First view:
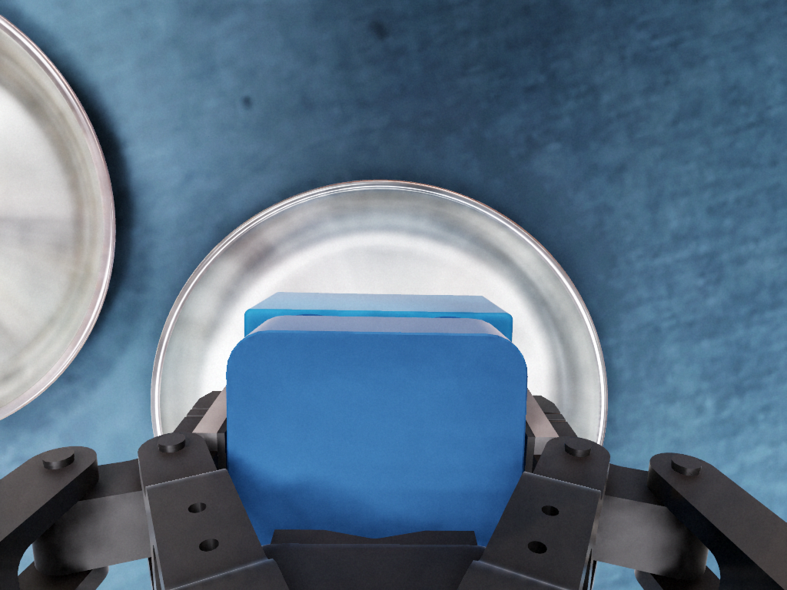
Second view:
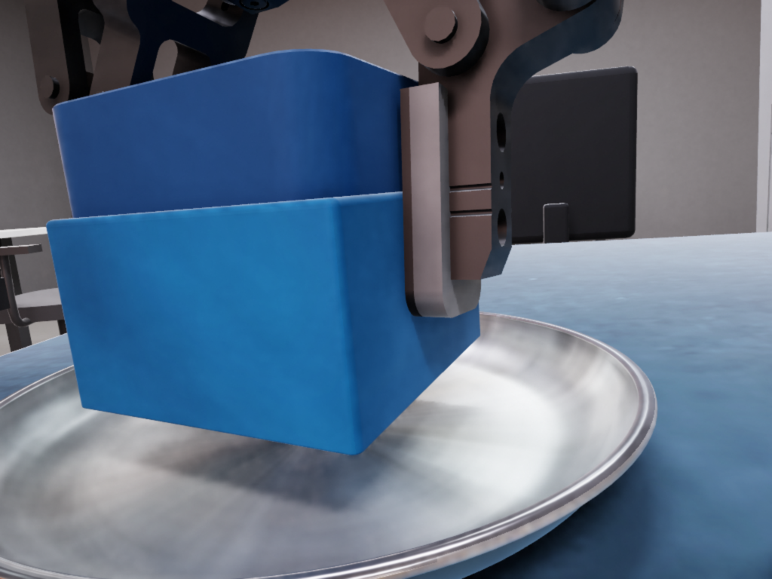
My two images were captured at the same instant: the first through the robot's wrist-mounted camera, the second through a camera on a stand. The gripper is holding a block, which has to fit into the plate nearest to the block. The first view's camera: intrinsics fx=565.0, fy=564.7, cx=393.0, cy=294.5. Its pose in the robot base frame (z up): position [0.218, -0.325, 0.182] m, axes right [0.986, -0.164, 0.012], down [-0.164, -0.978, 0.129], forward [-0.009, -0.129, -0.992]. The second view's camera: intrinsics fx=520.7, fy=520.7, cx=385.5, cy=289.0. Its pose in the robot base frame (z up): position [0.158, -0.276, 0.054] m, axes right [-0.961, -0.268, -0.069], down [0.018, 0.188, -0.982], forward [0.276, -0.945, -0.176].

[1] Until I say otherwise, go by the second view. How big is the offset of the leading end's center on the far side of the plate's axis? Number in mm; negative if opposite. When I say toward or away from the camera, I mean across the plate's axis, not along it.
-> -5.3

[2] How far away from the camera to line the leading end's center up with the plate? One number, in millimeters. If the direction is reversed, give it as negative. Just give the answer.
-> 5.3

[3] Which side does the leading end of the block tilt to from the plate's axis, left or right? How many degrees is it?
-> 1° right

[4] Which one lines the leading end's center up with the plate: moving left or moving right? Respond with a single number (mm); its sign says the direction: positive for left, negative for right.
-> -2.6

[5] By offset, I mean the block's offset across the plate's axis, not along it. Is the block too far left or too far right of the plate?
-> left

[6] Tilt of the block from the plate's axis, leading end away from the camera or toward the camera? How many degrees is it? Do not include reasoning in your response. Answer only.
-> 0°
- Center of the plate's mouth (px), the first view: (381, 412)
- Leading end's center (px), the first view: (378, 396)
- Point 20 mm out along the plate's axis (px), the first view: (380, 436)
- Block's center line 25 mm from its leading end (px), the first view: (377, 425)
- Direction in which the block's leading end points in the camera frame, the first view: [-0.02, -0.12, 0.99]
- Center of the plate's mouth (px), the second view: (316, 372)
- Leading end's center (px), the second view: (303, 367)
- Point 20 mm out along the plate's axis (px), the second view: (308, 287)
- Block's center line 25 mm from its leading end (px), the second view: (290, 254)
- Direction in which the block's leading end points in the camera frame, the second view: [0.08, 0.98, 0.18]
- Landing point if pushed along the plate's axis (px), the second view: (305, 381)
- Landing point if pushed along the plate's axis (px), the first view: (378, 393)
